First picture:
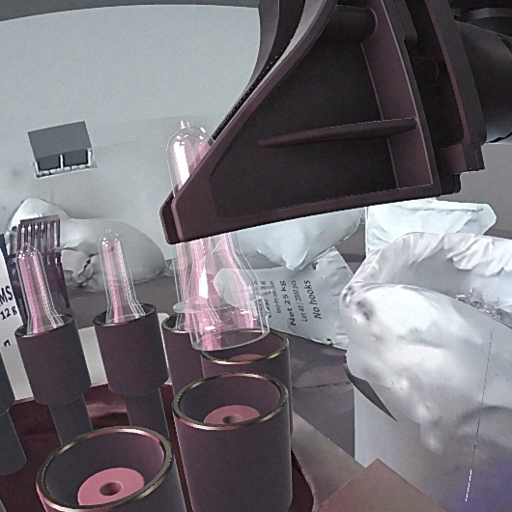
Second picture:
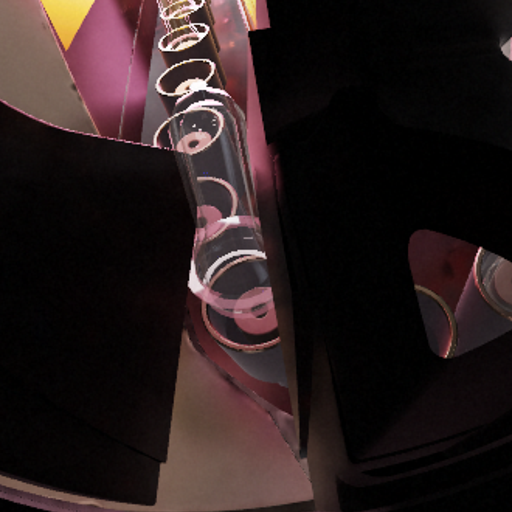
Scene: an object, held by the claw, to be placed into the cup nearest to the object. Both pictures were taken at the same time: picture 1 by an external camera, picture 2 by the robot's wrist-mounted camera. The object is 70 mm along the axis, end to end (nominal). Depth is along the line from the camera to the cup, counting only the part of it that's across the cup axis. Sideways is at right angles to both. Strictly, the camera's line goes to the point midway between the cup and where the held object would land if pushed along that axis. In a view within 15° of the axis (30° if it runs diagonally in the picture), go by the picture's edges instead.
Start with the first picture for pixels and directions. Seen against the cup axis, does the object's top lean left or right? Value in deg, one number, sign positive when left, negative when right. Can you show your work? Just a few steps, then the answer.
Leading end at [230, 337]
50 mm back along its center line: [198, 182]
If it were straight, that would be at [209, 179]
The difference has a component of 11.9 px left
At about 3.37 px/mm, that's 11.9 / 3.37 = 3.5 mm
Its top leans asin(3.5 / 50) = 4° that way, so its leading end points right
So: 4
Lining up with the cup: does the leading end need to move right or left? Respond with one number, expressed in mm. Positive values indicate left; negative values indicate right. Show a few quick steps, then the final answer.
Leading end at [230, 337], cup at [229, 396]
Gap along the axis ≈ 19.5 mm
Pushed straight in, it lands at [237, 391]
Its miss has a component of 8.1 px right
Scale that way ≈ 2.98 px/mm
Offset = 8.1 / 2.98 = 2.7 mm
So: 2.7
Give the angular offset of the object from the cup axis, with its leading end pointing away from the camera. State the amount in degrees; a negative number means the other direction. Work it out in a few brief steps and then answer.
If it were straight, the object would be seen about 70° from end-on
It's seen about 76° from end-on
Its top leans 76 - 70 = 6° away from the camera, so its leading end points towards the camera
So: -6
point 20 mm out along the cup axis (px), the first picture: [222, 340]
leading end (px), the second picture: [243, 282]
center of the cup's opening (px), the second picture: [253, 300]
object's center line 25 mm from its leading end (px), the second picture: [231, 234]
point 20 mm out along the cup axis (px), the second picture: [238, 273]
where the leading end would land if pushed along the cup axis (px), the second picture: [258, 307]
